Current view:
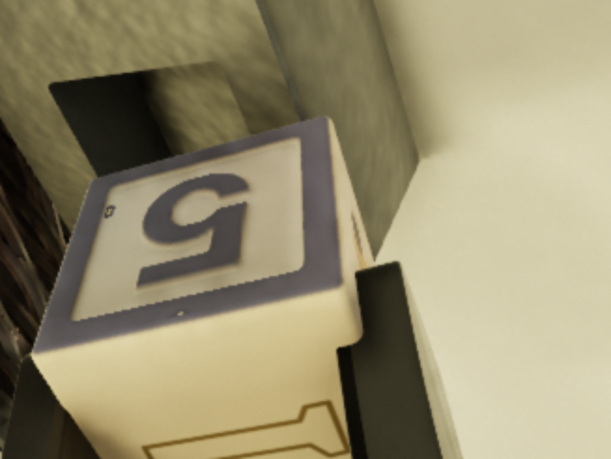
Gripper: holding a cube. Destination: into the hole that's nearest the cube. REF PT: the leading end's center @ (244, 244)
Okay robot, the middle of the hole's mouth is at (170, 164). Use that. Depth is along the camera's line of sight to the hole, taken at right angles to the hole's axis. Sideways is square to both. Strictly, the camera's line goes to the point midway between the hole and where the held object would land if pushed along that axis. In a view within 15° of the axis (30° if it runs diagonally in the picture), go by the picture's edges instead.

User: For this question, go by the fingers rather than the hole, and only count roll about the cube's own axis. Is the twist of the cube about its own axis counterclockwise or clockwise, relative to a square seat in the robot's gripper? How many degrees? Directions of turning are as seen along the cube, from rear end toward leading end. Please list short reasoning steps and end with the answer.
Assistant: Across its leading end, its midline runs from (135, 270) to (361, 216)
Square in the fingers, that would run from (136, 274) to (360, 212)
So it's rolled about 2° clockwise
=> Clockwise, 2°

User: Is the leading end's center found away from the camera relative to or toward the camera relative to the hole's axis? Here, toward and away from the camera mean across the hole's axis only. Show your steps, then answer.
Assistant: Leading end at (244, 244), hole at (170, 164)
Gap along the axis ≈ 13.1 mm
Pushed straight in, it lands at (283, 180)
Its miss has a component of 50.3 px toward the camera
Scale that way ≈ 4.7 px/mm
Offset = 50.3 / 4.7 = 10.7 mm
=> Toward

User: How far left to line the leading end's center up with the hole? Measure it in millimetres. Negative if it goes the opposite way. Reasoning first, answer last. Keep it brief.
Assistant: Leading end at (244, 244), hole at (170, 164)
Gap along the axis ≈ 13.1 mm
Pushed straight in, it lands at (283, 180)
Its miss has a component of 102.2 px right
Scale that way ≈ 7.02 px/mm
Offset = 102.2 / 7.02 = 14.6 mm
=> +14.6

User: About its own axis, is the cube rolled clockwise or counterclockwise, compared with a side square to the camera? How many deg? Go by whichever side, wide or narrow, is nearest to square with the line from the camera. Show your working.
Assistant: Across its leading end, its midline runs from (135, 270) to (361, 216)
Square to the camera, that would run from (126, 239) to (363, 250)
So it's rolled about 20° counterclockwise
=> Counterclockwise, 20°

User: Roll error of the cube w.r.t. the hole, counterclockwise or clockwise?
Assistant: Clockwise

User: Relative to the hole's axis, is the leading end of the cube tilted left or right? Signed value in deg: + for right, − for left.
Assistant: -15

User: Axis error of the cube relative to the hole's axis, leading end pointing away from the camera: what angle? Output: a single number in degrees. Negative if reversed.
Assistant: +19

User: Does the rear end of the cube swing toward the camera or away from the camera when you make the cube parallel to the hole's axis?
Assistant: Away

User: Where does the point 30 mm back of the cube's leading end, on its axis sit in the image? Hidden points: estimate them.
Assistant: (235, 431)

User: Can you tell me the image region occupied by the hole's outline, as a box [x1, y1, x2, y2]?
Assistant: [45, 60, 296, 245]

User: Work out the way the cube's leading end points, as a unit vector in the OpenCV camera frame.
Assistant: [0.07, -0.58, 0.81]

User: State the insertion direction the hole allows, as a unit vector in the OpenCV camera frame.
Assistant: [0.44, -0.65, 0.62]

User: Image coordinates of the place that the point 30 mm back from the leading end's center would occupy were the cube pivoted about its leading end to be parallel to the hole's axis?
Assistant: (126, 437)
